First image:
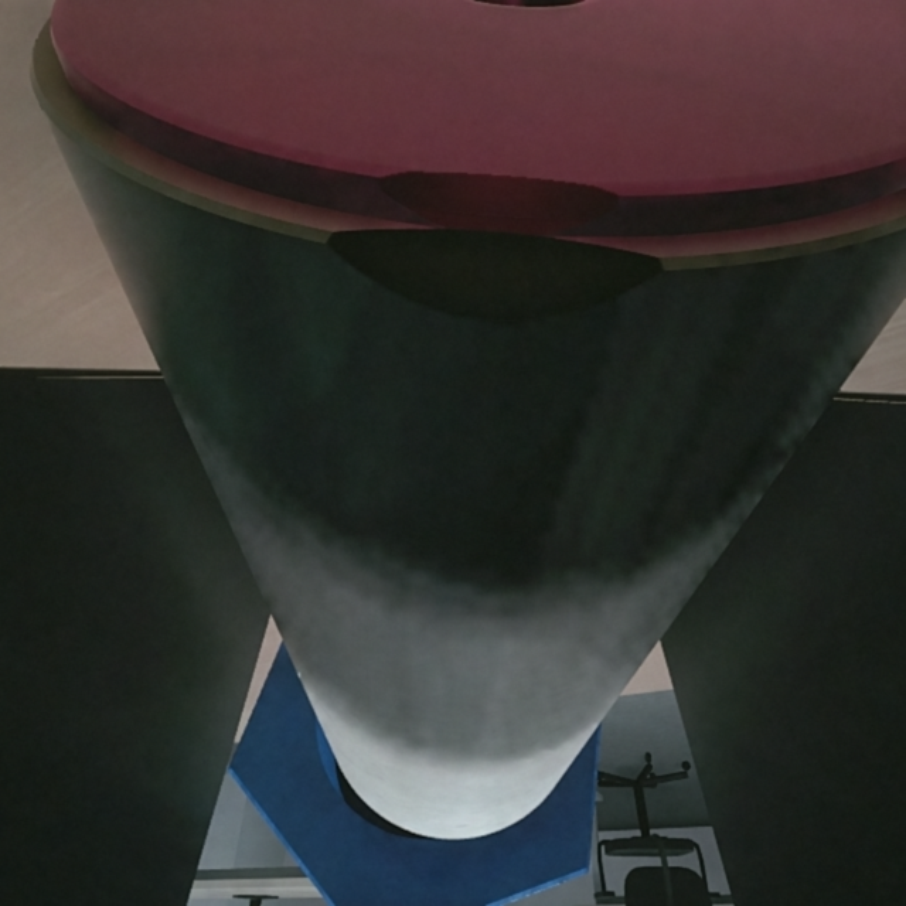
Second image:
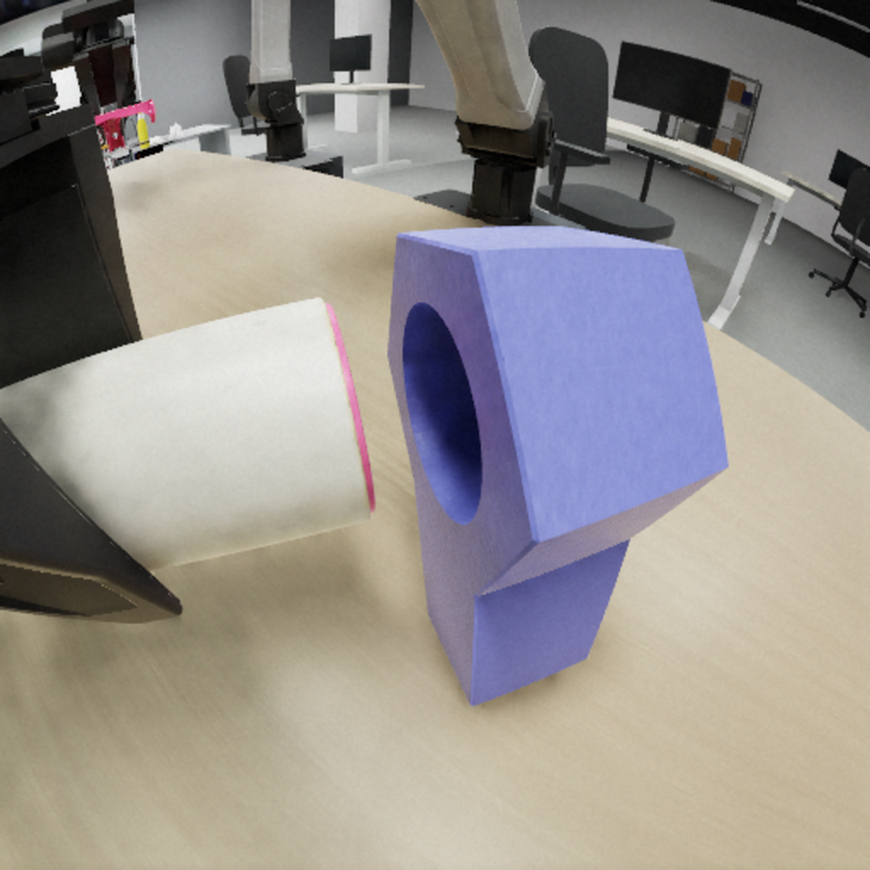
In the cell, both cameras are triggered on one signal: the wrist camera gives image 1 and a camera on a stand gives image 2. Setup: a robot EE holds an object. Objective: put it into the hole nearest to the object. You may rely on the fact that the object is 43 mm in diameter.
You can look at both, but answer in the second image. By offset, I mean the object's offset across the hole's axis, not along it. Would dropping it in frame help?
Yes
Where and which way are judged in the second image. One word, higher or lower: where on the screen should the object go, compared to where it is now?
lower
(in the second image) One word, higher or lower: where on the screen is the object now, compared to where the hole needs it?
higher
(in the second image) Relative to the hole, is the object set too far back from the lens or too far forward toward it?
Too far back from the lens, 1.5 mm.
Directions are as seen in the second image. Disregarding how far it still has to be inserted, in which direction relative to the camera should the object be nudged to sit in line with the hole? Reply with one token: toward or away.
toward
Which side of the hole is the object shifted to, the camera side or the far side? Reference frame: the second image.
The far side, 1.5 mm.
